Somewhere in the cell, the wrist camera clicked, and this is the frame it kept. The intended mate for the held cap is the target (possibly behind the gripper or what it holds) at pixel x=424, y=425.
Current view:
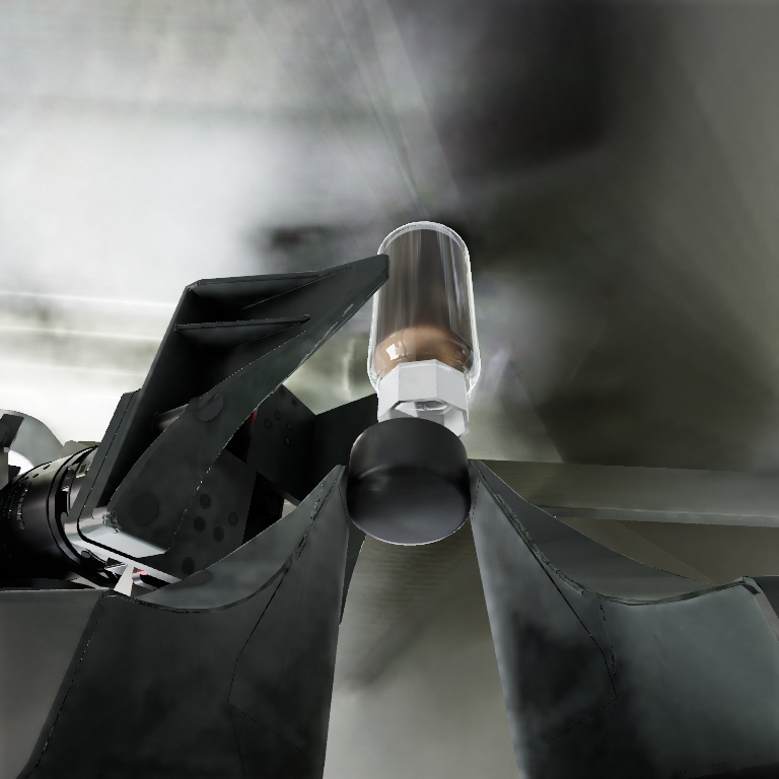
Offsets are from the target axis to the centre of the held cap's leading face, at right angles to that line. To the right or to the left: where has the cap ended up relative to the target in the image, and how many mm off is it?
To the left, 5 mm
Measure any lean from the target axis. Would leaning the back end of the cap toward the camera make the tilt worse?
Yes
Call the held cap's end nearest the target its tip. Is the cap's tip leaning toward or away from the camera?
It's leaning away from the camera.
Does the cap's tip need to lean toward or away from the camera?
It needs to lean toward the camera.
